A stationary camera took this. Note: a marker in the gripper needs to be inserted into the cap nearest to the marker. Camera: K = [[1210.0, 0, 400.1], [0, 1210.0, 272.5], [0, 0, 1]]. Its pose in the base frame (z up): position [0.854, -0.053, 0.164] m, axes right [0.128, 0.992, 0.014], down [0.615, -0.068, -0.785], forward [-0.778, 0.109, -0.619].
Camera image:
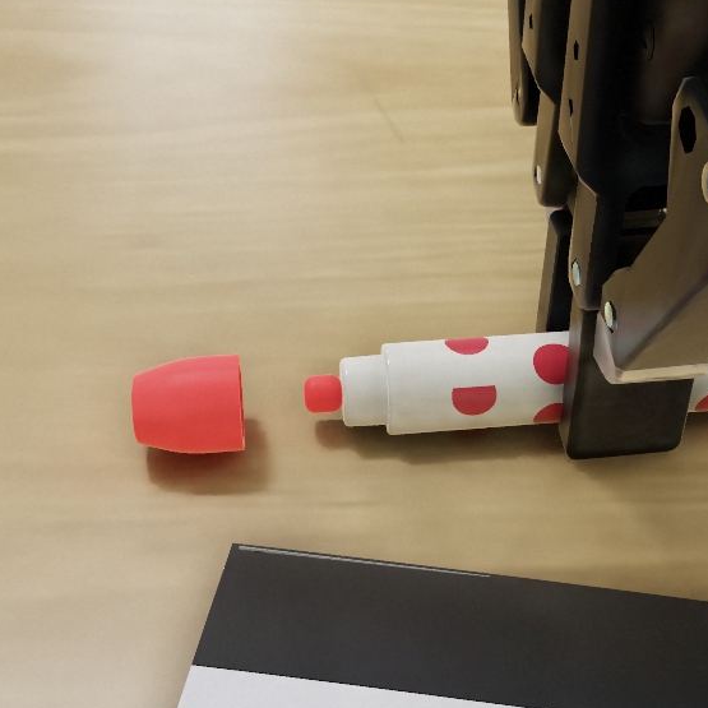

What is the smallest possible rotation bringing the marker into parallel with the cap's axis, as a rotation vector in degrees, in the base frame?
[0, 0, 0]

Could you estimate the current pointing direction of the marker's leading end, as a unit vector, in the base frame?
[-0.02, -1.00, -0.01]

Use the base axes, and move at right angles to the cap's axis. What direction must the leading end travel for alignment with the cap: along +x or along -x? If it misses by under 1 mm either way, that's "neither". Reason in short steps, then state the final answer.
Move down in the image ≈ 0.4 mm, along [0.69, -0.01, -0.72]
Move farther from the camera ≈ -3.0 mm, along [-0.72, 0.01, -0.69]
x: 0.4 × 0.69 + -3.0 × -0.72 = 2.4 mm
Final answer: +x

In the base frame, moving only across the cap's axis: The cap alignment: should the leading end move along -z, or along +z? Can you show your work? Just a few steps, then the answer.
Move down in the image ≈ 0.4 mm, along [0.69, -0.01, -0.72]
Move farther from the camera ≈ -3.0 mm, along [-0.72, 0.01, -0.69]
z: 0.4 × -0.72 + -3.0 × -0.69 = 1.8 mm
Final answer: +z

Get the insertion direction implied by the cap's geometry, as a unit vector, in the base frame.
[-0.01, -1.00, 0.00]
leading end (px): (304, 395)
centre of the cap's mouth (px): (241, 401)
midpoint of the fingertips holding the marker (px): (604, 402)
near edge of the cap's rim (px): (239, 402)
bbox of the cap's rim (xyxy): [238, 364, 243, 438]
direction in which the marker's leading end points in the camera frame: [-0.99, 0.06, -0.09]
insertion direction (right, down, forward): [-0.99, 0.06, -0.10]
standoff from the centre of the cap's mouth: 11.4 mm
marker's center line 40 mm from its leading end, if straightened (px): (517, 380)
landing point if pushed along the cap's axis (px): (241, 399)
